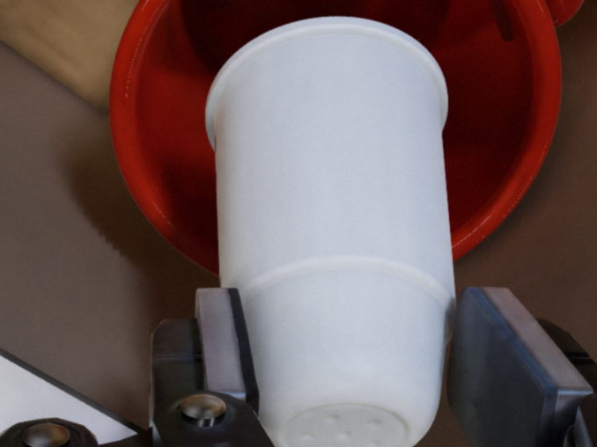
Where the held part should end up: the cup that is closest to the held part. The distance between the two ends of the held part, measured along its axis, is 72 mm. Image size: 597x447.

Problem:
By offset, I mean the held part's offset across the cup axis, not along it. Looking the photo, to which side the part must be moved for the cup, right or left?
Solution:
Right
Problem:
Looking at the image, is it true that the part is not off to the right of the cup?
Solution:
Yes
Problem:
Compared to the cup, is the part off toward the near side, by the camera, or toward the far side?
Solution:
Toward the near side, 7.5 mm.
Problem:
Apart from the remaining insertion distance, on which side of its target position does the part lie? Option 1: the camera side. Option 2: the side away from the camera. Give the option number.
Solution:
1
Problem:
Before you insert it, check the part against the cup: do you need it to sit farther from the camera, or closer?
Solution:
Farther
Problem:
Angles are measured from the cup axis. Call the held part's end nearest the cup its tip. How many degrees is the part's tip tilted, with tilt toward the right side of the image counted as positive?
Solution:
2.3°
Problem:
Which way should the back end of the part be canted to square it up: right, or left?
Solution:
It should be canted right.
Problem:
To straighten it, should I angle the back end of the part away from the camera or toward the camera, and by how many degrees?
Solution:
Toward the camera, 18.1 degrees
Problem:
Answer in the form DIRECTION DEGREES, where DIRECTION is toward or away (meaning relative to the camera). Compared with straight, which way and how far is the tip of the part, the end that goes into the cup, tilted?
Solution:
toward 18.1
